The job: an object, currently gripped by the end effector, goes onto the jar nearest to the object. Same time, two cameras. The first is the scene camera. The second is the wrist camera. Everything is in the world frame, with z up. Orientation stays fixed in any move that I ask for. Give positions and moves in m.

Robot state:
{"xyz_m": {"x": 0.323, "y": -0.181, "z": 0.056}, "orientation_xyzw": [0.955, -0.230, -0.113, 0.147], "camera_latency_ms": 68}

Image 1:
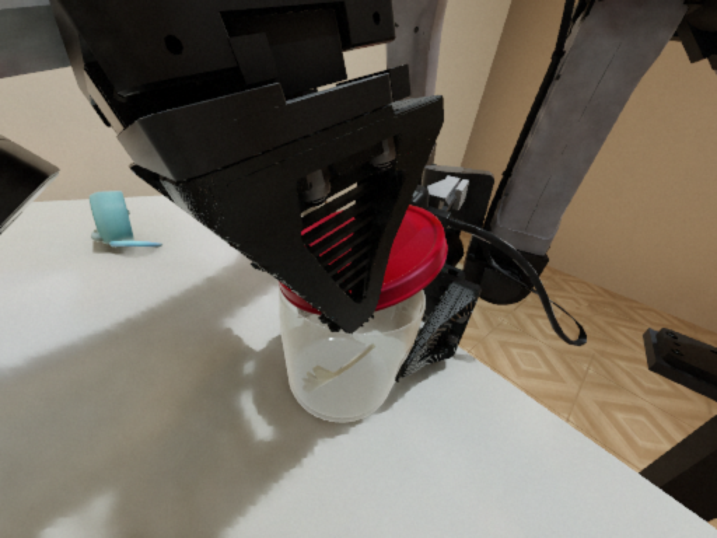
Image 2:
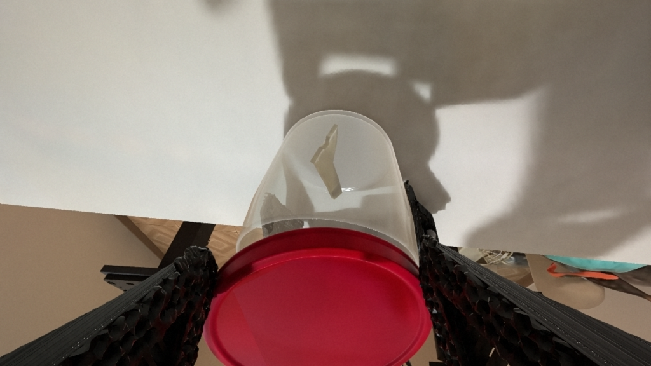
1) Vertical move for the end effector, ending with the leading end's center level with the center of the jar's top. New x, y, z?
{"x": 0.323, "y": -0.181, "z": 0.035}
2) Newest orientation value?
[0.955, -0.230, -0.113, 0.147]
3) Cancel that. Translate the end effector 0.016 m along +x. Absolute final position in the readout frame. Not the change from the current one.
{"x": 0.339, "y": -0.181, "z": 0.056}
